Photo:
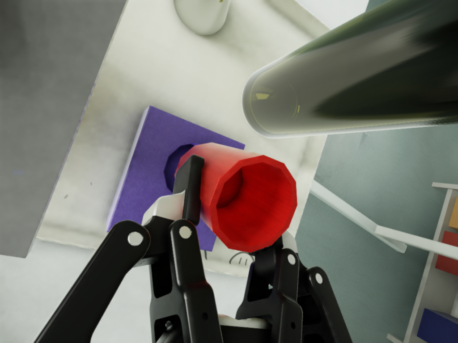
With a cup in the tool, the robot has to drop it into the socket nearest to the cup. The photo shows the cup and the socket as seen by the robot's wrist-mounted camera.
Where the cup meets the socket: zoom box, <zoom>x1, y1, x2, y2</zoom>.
<zoom>150, 110, 300, 260</zoom>
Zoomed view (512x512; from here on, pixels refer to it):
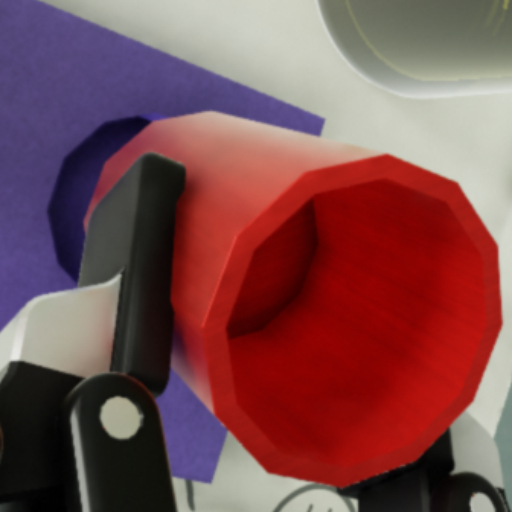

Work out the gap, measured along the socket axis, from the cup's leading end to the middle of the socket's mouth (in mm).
30.9 mm

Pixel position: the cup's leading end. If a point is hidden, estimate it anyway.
[198, 226]

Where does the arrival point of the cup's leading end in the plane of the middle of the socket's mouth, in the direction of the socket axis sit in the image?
[149, 213]

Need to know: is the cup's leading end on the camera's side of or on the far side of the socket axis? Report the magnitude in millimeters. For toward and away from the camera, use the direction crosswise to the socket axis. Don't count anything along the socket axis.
far side, 0.1 mm

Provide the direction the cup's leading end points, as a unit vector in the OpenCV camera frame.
[-0.40, -0.18, 0.90]

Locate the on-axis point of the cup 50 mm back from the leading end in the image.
[310, 293]

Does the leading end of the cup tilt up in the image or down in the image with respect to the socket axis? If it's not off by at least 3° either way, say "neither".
up

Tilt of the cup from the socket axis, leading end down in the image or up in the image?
up
